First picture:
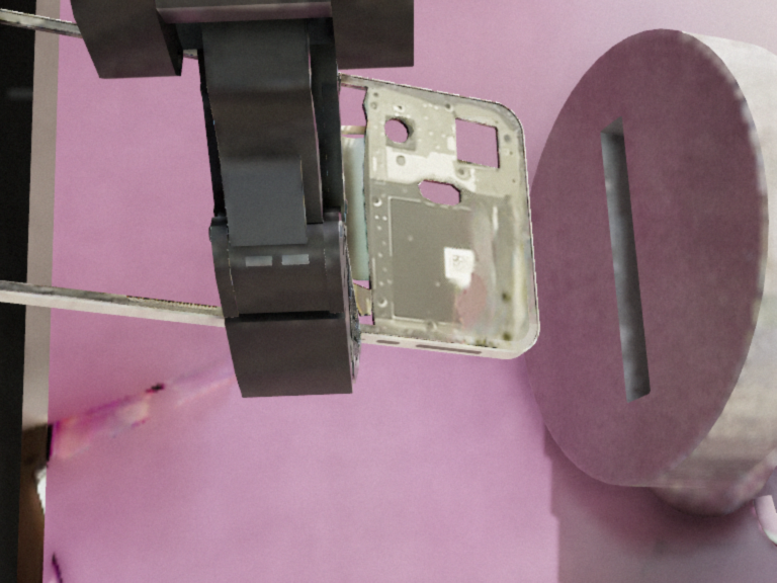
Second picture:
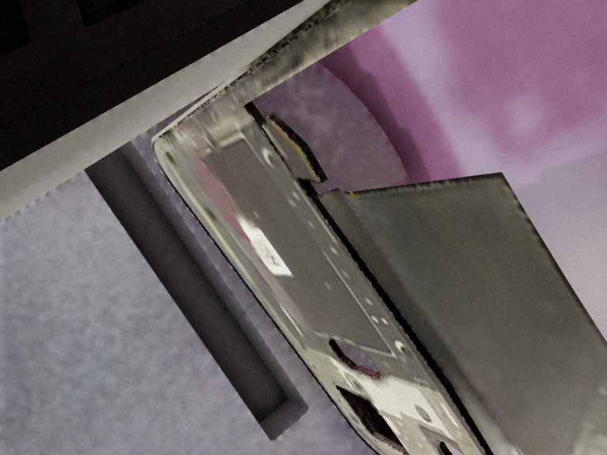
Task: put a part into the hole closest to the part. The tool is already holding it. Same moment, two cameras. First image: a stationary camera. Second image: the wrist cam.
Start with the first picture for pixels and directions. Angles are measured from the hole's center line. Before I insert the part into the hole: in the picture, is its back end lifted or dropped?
Lifted

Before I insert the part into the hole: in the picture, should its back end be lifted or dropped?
Dropped

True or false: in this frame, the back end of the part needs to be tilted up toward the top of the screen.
False

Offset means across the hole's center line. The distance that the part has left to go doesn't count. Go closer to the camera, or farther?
Closer.

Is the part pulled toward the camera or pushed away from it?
pushed

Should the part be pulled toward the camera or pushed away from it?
pulled

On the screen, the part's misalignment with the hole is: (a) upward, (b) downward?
(a) upward

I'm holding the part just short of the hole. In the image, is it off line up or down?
up

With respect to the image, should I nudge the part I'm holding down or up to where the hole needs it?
down

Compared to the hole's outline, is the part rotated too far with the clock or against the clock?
against
